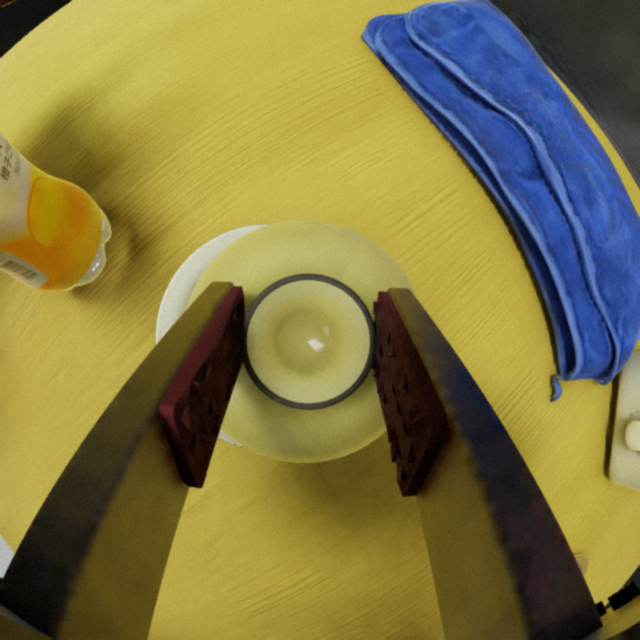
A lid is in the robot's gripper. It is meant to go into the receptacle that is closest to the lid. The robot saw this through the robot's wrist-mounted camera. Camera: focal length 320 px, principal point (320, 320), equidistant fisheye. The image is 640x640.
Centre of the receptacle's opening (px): (264, 335)
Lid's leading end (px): (304, 341)
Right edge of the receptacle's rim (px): (376, 335)
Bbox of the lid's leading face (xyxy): [183, 221, 424, 461]
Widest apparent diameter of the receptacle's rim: 218 px
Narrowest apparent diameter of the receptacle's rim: 214 px
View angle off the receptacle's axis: 6 deg
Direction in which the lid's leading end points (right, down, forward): [-0.07, 0.06, 1.00]
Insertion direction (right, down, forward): [-0.07, 0.07, 1.00]
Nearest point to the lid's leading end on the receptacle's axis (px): (254, 334)
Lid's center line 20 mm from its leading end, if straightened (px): (307, 341)
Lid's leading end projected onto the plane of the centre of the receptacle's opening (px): (303, 341)
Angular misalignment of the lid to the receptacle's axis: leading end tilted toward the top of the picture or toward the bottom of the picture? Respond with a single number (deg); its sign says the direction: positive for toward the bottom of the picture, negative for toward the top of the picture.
0
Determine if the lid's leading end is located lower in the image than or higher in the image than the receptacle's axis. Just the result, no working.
Lower
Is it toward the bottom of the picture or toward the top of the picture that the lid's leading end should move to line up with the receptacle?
Up
